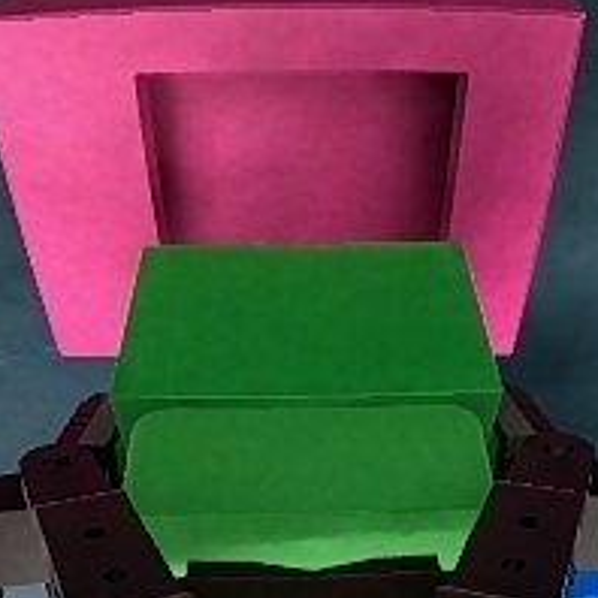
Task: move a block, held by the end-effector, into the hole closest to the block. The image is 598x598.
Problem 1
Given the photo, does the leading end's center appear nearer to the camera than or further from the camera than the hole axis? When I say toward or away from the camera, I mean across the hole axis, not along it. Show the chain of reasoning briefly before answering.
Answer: Leading end at [304, 353], hole at [302, 207]
Gap along the axis ≈ 24.0 mm
Pushed straight in, it lands at [304, 280]
Its miss has a component of 72.7 px further from the camera
Scale that way ≈ 3.35 px/mm
Offset = 72.7 / 3.35 = 21.7 mm
Answer: further
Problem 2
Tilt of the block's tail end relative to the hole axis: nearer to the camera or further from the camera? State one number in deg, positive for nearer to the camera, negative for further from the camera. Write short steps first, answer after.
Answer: Leading end at [304, 353]
30 mm back along its center line: [306, 469]
If it were straight, that would be at [304, 468]
The difference has a component of 0.4 px further from the camera
At about 2.86 px/mm, that's 0.4 / 2.86 = 0.1 mm
Its tail end leans asin(0.1 / 30) = 0° that way
Answer: 0
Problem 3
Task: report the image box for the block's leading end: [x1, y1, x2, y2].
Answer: [141, 241, 464, 437]
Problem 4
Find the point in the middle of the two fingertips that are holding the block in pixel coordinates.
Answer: [305, 415]
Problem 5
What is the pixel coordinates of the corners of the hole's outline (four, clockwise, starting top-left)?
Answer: [133, 73], [469, 71], [437, 314], [171, 315]
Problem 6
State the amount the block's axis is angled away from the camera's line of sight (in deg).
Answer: 48°
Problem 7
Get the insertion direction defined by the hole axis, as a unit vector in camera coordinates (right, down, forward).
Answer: [-0.02, -0.60, 0.80]
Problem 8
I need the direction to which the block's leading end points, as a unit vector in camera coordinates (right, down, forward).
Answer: [-0.04, -0.61, 0.79]
